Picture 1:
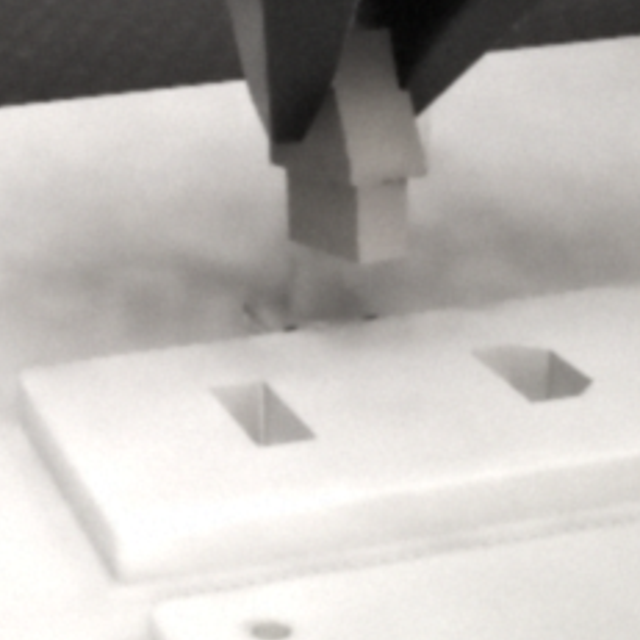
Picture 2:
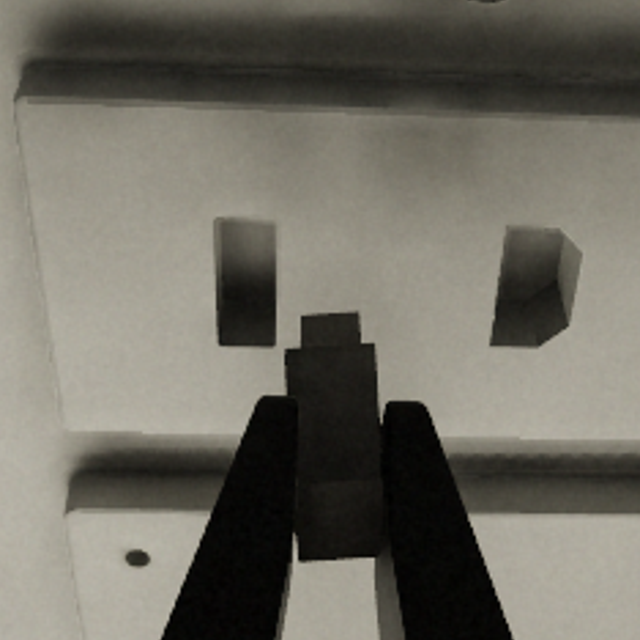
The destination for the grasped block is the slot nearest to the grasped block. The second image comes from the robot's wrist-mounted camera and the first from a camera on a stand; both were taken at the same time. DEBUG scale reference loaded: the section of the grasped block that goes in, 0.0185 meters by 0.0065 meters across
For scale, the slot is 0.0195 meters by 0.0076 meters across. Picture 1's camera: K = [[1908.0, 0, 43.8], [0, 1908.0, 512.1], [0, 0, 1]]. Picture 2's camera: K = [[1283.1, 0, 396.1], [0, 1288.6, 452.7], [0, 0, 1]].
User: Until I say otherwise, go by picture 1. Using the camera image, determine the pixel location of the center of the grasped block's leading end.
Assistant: [347, 247]
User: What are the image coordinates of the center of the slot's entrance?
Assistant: [260, 411]
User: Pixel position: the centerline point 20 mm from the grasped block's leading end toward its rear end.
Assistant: [341, 79]
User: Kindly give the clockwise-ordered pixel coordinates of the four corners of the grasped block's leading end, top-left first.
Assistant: [288, 239], [335, 232], [409, 256], [359, 264]
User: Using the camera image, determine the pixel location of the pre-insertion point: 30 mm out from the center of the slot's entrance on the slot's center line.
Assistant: [261, 176]
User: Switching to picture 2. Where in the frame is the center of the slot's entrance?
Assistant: [245, 285]
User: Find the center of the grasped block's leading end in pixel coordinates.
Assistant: [335, 384]
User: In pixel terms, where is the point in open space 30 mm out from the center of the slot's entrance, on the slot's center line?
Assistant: [235, 445]
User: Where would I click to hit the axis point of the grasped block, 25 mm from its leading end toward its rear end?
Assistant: [339, 516]
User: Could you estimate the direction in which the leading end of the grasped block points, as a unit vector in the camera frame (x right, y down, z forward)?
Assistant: [-0.05, -0.57, 0.82]
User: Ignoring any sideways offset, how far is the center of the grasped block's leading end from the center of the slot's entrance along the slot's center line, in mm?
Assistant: 20 mm
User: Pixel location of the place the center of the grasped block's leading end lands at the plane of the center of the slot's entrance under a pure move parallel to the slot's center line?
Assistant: [333, 285]
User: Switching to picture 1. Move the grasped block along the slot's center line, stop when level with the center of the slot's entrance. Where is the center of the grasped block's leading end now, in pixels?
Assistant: [343, 397]
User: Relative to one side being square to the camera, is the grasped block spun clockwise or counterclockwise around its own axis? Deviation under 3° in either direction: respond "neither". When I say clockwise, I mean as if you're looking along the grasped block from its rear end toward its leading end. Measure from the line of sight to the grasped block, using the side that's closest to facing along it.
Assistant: counterclockwise
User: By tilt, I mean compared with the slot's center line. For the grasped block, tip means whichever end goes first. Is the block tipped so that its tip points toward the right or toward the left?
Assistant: Its tip points toward the right.
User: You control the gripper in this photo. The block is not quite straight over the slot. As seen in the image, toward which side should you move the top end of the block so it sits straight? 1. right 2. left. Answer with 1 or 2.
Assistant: 1
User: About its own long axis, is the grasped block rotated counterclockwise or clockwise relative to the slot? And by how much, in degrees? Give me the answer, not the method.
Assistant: counterclockwise, 6°
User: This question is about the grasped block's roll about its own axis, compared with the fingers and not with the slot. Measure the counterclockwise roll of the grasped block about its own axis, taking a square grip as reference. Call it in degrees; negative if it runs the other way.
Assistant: 7
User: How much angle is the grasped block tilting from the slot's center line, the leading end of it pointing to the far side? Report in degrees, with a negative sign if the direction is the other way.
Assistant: -7
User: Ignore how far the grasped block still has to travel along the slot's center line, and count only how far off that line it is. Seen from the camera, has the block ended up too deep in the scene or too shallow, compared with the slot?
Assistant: Too deep
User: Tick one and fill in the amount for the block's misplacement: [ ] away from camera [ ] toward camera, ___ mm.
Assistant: Away from camera, 4 mm
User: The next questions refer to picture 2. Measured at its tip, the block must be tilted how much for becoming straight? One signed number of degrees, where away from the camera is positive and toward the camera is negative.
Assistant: -8°
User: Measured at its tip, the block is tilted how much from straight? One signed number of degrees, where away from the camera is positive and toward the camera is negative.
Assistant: +8°
